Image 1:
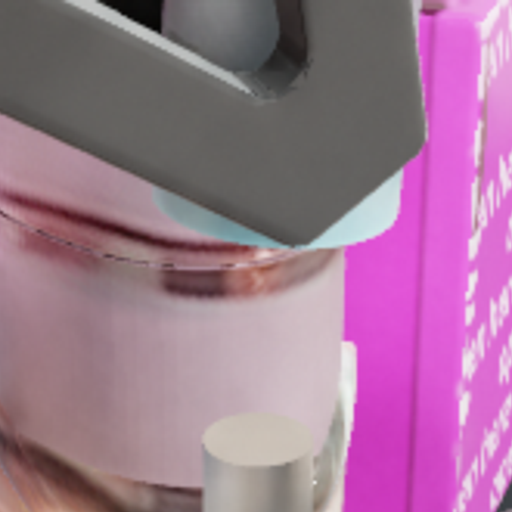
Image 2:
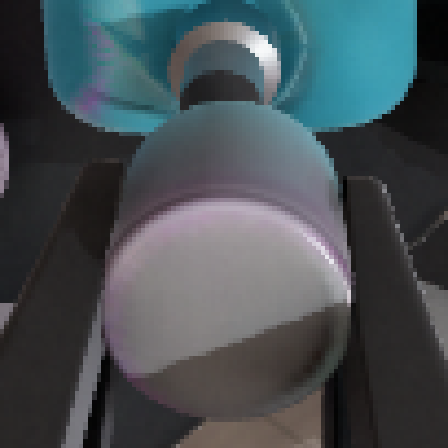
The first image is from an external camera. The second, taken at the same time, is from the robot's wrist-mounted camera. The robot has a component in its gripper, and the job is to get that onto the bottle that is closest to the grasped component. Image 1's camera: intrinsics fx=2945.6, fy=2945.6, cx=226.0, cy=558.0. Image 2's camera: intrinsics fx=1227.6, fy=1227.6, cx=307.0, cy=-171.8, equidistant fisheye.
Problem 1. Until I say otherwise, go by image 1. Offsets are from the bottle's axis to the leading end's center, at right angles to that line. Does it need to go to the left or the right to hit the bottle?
left
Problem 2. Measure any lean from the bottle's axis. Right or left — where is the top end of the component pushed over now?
It is pushed over to the right.
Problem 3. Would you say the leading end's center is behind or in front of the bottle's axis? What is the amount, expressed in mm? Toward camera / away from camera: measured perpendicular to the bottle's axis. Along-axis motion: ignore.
1.2 mm in front
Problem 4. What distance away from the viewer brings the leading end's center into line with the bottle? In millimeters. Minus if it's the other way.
+1.2
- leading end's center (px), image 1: x=274, y=199
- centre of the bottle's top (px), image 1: x=258, y=439
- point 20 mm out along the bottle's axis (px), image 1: x=258, y=237
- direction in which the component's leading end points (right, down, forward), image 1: [-0.07, 0.87, 0.49]
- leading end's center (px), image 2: x=231, y=201
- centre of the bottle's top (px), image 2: x=221, y=109
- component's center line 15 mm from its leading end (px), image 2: x=228, y=268
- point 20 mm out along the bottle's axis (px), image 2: x=216, y=189
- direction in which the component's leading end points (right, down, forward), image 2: [-0.04, -0.10, 0.99]
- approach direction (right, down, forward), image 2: [-0.04, -0.19, 0.98]
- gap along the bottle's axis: 24.2 mm
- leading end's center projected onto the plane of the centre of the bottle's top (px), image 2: x=235, y=104
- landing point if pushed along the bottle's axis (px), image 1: x=273, y=445
